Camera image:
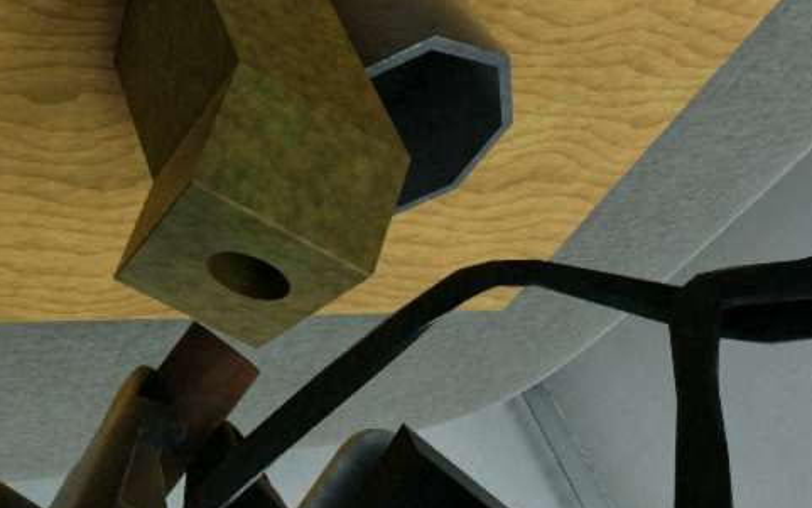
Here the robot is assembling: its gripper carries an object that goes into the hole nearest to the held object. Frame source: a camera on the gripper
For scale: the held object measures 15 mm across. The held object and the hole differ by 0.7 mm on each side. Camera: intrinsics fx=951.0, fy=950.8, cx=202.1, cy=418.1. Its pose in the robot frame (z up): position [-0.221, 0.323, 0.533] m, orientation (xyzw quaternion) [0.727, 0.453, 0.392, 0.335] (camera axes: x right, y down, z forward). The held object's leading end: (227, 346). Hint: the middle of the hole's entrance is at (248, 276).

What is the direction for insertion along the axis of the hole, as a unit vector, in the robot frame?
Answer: [0.00, 0.59, -0.81]
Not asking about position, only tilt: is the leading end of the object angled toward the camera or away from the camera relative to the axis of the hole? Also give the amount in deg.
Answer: Toward, 20°
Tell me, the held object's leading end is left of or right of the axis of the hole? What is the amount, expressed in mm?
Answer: Right, 1.0 mm
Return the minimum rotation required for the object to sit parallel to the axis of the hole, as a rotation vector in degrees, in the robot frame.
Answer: [-23, -8, -6]
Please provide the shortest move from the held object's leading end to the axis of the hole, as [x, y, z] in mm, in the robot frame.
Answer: [4.5, -2.4, -1.8]
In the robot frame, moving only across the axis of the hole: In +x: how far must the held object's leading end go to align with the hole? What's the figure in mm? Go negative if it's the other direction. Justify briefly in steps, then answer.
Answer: Move right ≈ -1.0 mm, along [0.41, 0.74, 0.54]
Move away from the camera ≈ 5.3 mm, along [0.91, -0.33, -0.24]
x: -1.0 × 0.41 + 5.3 × 0.91 = 4.4 mm
Answer: 4.4
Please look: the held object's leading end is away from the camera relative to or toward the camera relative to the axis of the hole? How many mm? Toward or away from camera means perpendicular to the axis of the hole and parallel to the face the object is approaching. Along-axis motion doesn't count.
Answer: Toward, 5.3 mm
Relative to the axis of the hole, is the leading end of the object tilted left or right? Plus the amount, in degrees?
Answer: Right, 17°
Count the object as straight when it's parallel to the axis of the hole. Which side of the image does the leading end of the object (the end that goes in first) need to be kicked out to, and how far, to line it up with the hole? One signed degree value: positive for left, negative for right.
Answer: 17°
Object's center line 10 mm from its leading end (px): (193, 391)
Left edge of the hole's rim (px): (206, 261)
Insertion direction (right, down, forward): [0.33, -0.90, 0.30]
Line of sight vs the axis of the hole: 64°
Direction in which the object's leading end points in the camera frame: [0.60, -0.80, -0.04]
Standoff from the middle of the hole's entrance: 16.6 mm
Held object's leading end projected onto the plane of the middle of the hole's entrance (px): (257, 266)
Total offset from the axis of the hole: 5.4 mm
